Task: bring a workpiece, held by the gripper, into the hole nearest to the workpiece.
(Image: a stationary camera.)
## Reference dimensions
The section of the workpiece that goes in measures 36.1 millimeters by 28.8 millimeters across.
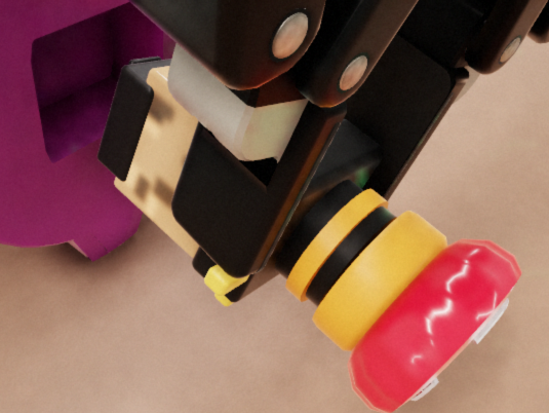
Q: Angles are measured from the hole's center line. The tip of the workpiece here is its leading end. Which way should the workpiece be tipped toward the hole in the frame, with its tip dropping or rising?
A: dropping
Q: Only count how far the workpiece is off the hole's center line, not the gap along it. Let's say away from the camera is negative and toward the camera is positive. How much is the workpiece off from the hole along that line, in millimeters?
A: -4.3 mm
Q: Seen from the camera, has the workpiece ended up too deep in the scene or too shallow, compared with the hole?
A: Too deep
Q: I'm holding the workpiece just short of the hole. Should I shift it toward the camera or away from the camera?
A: I should shift it toward the camera.
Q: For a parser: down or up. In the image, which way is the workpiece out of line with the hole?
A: up
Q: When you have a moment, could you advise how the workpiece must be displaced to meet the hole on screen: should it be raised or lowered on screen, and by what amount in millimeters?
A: Lowered, 2.8 mm
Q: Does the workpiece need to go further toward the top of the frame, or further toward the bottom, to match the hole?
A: Further toward the bottom
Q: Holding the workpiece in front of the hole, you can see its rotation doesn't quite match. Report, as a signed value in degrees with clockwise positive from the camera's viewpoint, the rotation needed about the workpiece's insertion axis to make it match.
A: -15 degrees
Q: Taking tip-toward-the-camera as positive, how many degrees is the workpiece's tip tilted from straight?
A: 4 degrees
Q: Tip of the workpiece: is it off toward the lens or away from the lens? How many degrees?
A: Toward the lens, 4°
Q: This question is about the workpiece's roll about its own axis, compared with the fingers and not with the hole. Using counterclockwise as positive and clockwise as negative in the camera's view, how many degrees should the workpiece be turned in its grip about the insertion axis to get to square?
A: +3°
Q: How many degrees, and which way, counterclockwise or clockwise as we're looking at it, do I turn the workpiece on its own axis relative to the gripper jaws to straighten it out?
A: 3 degrees counterclockwise
